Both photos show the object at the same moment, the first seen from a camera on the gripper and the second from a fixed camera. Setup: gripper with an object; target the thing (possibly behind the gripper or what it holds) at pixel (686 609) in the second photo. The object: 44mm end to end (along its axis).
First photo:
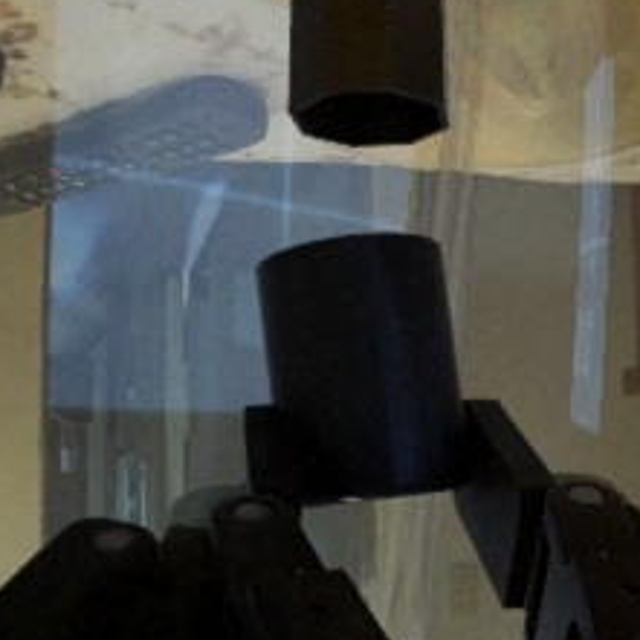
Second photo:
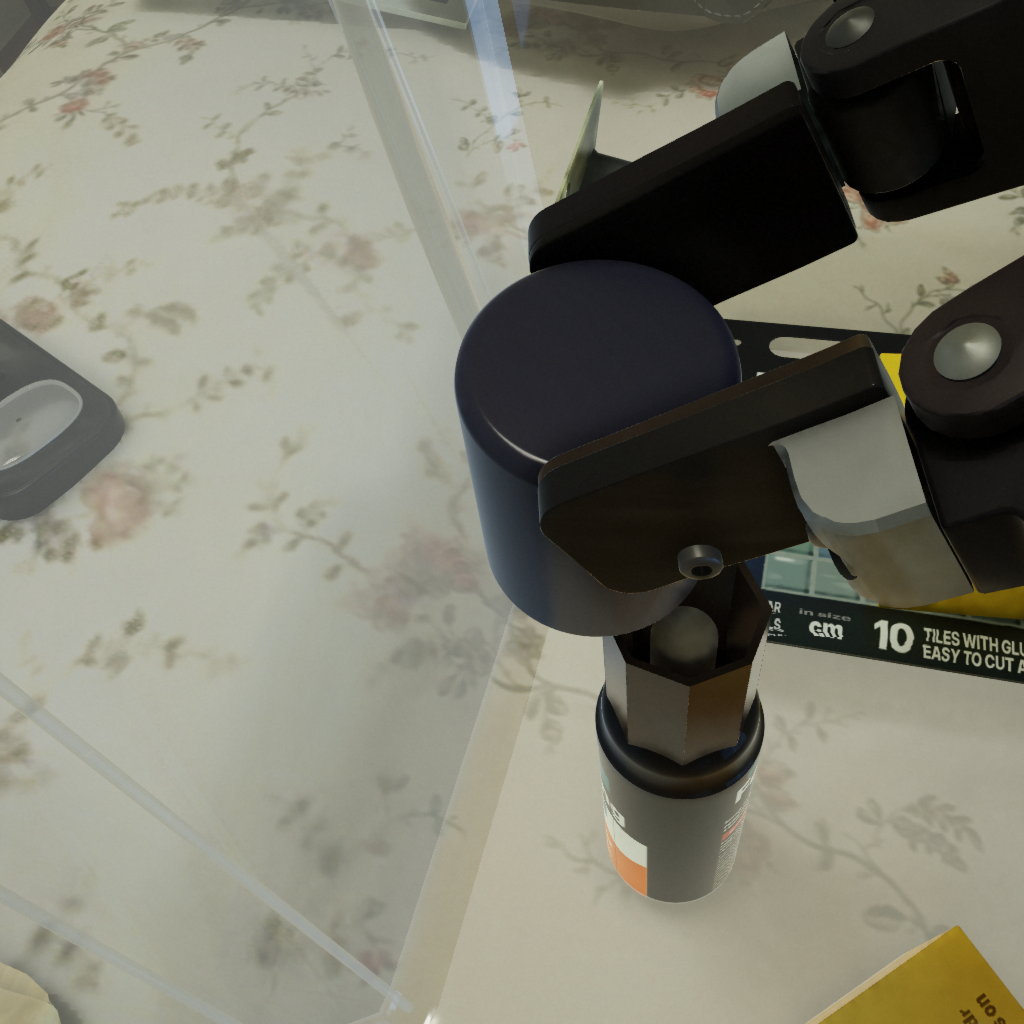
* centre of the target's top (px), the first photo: [370, 120]
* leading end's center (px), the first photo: [348, 260]
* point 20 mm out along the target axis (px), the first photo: [370, 229]
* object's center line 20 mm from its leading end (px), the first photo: [362, 366]
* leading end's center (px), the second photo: [595, 533]
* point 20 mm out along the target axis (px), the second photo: [690, 543]
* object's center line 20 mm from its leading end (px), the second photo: [595, 466]
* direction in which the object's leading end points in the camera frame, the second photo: [0.07, 0.48, 0.88]
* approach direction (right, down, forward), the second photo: [0.11, 0.59, 0.80]
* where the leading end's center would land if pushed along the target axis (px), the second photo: [601, 605]
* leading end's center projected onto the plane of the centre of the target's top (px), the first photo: [348, 147]
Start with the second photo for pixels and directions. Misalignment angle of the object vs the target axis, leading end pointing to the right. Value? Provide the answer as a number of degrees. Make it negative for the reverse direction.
-3
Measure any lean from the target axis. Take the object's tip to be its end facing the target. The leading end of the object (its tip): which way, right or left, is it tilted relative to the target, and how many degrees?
Left, 3°
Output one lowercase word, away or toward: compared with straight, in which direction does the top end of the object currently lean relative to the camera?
toward
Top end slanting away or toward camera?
toward
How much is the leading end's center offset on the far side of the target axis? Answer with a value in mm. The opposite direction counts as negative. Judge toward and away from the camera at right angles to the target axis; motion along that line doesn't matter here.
1
